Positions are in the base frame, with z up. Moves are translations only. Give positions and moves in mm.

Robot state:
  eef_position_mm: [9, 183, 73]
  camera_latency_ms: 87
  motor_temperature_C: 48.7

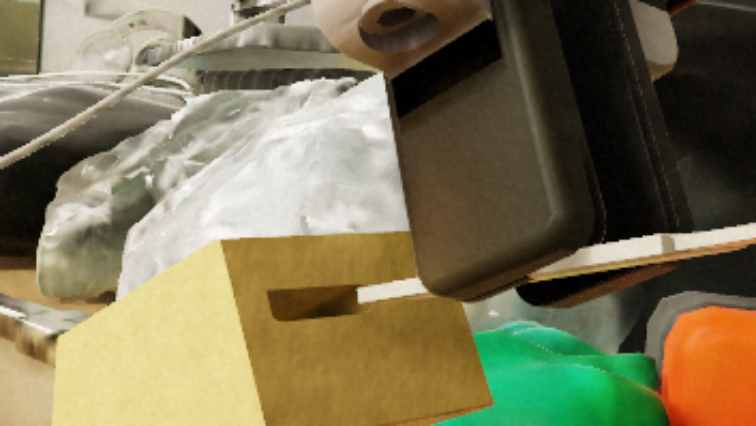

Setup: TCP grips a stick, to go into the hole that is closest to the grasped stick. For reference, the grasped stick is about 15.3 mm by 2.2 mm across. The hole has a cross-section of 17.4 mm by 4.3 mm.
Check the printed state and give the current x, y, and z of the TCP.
[9, 183, 73]
